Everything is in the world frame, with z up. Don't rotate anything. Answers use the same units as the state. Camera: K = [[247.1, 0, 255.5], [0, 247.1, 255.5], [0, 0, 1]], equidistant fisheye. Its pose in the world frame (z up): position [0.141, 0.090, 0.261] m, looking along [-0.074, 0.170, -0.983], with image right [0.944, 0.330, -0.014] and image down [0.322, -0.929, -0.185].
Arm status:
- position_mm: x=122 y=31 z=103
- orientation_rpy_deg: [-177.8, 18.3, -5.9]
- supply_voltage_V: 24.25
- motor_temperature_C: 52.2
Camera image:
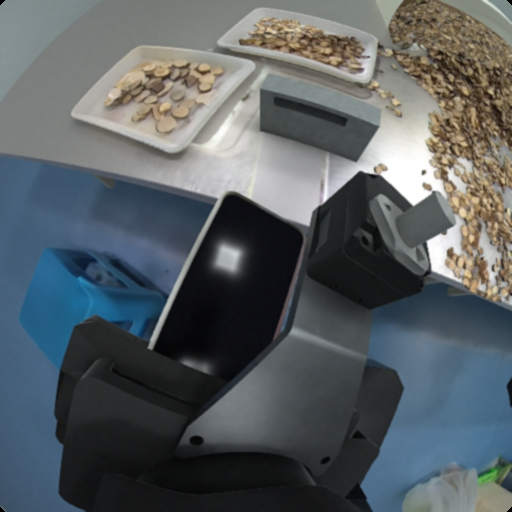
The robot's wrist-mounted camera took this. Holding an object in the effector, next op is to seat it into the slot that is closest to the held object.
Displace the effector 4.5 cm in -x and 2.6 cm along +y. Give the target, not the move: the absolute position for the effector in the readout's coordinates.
x=77 y=57 z=103
